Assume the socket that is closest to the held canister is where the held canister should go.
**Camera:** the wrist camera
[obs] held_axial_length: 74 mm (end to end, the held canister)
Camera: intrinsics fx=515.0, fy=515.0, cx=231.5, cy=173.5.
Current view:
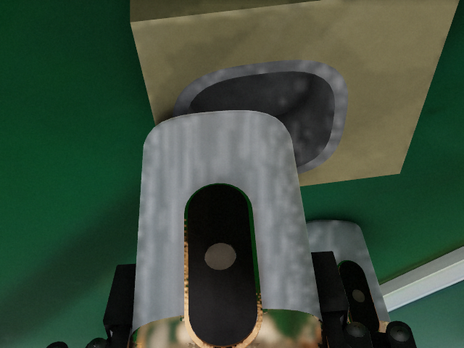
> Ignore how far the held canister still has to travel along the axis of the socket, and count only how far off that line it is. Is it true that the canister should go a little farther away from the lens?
No
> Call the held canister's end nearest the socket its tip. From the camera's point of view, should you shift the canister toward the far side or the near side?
The near side
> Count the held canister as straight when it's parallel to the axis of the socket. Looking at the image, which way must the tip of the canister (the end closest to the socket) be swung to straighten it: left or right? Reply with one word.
left
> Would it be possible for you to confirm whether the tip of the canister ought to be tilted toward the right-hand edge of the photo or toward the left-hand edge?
It ought to be tilted toward the left-hand edge.
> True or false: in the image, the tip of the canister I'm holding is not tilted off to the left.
True
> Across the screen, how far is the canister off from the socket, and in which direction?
16 mm to the left
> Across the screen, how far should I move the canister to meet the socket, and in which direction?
16 mm to the right
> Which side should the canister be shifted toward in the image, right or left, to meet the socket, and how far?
Right, 16 mm
